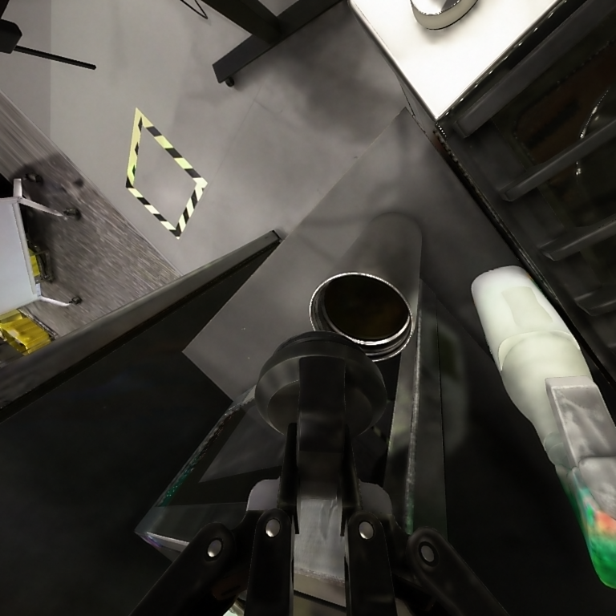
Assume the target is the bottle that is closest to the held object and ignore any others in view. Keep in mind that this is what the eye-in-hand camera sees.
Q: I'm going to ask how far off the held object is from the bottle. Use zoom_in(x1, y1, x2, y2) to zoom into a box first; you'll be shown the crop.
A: zoom_in(170, 230, 480, 540)
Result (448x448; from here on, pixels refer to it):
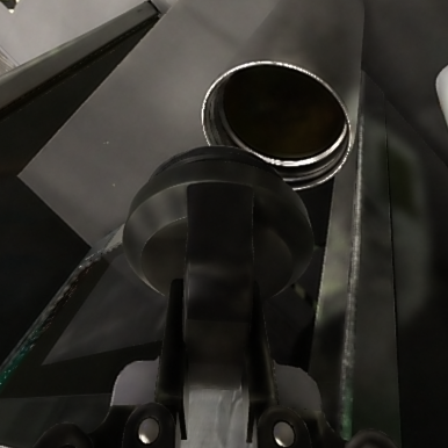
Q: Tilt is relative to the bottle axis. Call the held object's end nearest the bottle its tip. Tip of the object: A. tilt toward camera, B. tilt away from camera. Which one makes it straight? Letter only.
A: A
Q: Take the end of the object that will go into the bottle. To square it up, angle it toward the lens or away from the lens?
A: Toward the lens
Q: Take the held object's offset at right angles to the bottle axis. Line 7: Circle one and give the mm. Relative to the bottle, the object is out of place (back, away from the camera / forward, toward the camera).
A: Back, away from the camera, 24.5 mm
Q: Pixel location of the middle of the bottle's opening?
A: [271, 131]
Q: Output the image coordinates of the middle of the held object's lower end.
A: [217, 197]
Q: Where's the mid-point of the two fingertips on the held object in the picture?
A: [214, 297]
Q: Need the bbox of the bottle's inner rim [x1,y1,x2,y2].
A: [204, 64, 348, 188]
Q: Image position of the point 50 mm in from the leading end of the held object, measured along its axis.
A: [215, 302]
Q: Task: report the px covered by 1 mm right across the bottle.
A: 2.1
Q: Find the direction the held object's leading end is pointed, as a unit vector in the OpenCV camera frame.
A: [0.05, -0.52, 0.85]
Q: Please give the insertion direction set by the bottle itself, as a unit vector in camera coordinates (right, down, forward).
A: [0.38, -0.49, 0.78]
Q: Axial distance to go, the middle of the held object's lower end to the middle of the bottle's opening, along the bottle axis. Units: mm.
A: 31.0 mm
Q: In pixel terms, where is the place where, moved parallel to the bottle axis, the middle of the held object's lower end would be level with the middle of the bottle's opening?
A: [237, 157]
